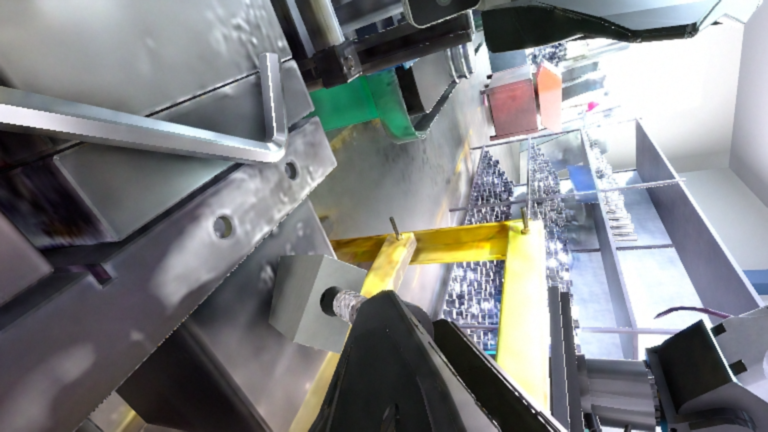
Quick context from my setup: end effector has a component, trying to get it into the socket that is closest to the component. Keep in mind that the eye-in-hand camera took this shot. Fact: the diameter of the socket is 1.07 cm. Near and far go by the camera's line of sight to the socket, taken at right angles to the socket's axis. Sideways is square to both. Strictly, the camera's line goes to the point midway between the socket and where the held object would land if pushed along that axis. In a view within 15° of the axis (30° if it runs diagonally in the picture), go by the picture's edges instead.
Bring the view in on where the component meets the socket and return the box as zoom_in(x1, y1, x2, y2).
zoom_in(310, 260, 410, 360)
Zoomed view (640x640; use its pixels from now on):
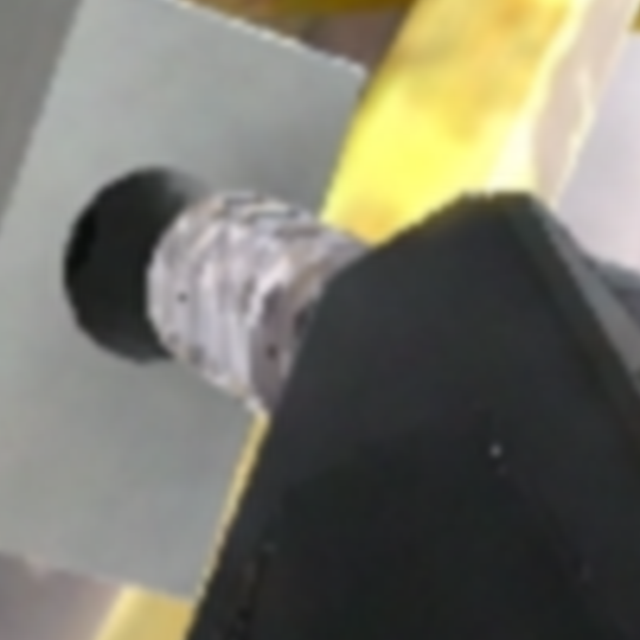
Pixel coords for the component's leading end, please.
(228, 280)
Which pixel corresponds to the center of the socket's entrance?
(155, 264)
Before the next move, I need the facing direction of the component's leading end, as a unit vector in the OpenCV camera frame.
[-0.41, 0.04, 0.91]
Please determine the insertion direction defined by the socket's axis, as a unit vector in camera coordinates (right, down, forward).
[-0.46, 0.10, 0.88]
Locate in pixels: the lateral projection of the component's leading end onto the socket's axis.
(192, 275)
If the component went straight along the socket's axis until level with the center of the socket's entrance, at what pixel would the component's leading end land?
(190, 268)
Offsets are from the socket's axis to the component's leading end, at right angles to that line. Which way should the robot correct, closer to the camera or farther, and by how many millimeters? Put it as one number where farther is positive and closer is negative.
-2.1 mm
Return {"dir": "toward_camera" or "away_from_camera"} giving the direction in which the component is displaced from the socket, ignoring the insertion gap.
{"dir": "away_from_camera"}
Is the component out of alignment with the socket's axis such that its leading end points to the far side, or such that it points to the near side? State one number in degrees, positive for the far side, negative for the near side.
2
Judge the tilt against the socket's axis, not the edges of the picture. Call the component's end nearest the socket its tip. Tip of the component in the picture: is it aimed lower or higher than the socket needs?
higher
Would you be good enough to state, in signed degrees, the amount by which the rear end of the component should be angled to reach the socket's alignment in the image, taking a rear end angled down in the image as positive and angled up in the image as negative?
-4°
